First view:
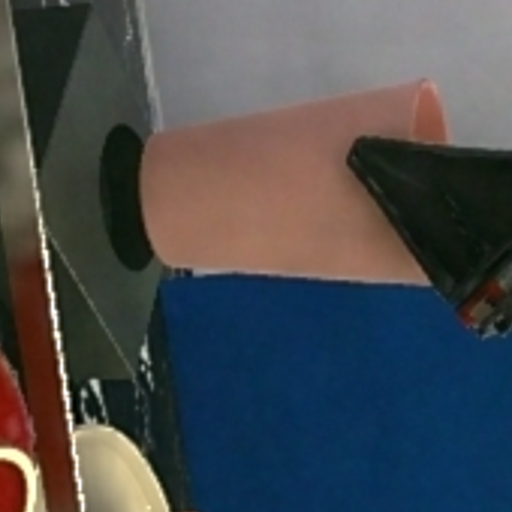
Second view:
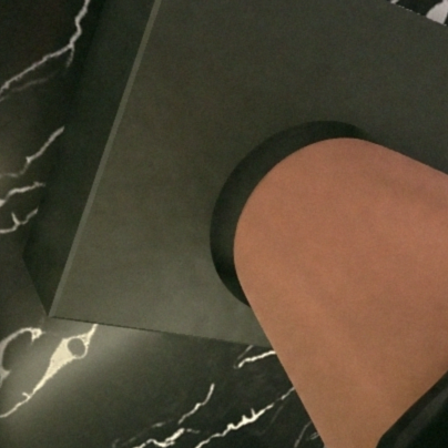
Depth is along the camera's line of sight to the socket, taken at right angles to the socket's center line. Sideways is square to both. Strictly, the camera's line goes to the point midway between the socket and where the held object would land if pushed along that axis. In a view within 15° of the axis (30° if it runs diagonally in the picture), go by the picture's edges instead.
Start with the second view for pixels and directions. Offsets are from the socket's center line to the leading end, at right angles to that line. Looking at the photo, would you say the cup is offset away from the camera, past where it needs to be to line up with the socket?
No
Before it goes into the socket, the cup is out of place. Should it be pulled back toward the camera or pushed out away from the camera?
Pushed out
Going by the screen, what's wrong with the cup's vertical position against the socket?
It's high
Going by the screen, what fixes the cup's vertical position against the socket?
Bring it lower
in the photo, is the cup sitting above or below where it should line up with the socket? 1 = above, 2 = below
1
